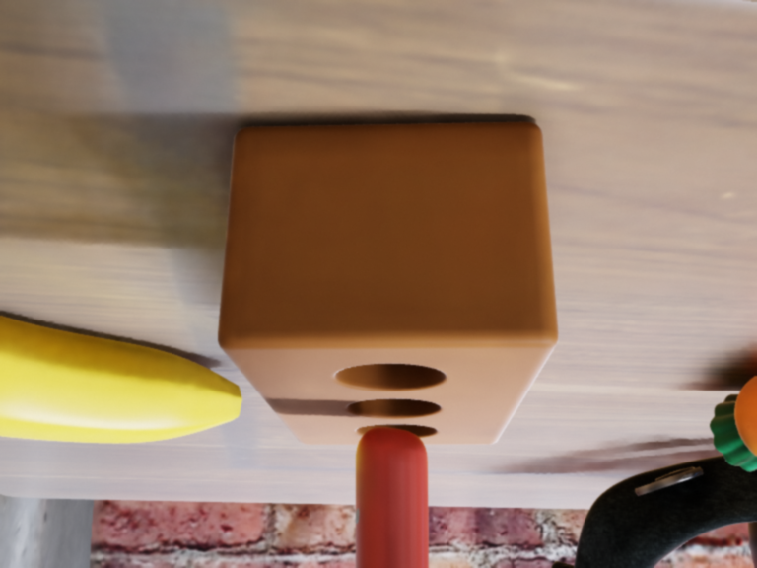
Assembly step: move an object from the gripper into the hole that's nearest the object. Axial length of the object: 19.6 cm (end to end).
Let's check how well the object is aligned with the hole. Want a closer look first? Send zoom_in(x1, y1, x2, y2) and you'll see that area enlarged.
zoom_in(250, 298, 520, 568)
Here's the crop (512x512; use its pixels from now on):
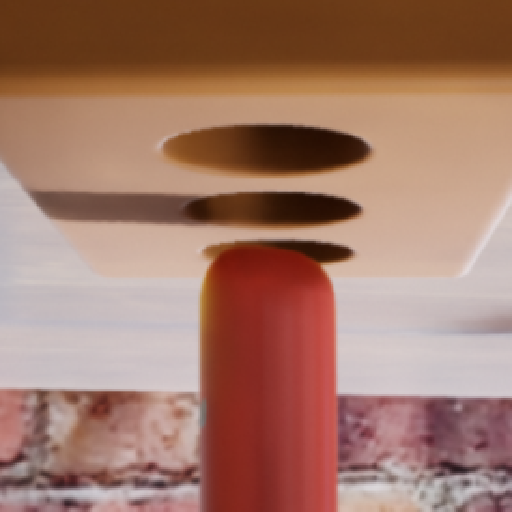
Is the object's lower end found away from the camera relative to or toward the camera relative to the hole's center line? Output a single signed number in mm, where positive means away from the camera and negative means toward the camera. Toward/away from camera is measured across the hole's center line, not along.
0.4
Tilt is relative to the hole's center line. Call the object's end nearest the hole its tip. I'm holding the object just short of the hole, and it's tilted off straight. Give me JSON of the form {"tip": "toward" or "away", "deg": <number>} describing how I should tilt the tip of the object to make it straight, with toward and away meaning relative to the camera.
{"tip": "toward", "deg": 5}
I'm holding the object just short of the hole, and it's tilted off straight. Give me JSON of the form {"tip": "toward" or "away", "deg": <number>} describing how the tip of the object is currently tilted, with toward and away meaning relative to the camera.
{"tip": "away", "deg": 5}
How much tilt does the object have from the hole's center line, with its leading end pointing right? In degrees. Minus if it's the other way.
4
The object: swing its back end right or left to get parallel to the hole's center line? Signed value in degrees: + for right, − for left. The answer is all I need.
4
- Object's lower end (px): (267, 250)
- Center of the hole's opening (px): (271, 210)
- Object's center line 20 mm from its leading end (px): (253, 434)
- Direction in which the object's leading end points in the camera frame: [0.08, -0.89, 0.44]
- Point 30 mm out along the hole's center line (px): (272, 490)
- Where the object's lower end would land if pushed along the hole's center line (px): (267, 210)
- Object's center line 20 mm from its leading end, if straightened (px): (267, 437)
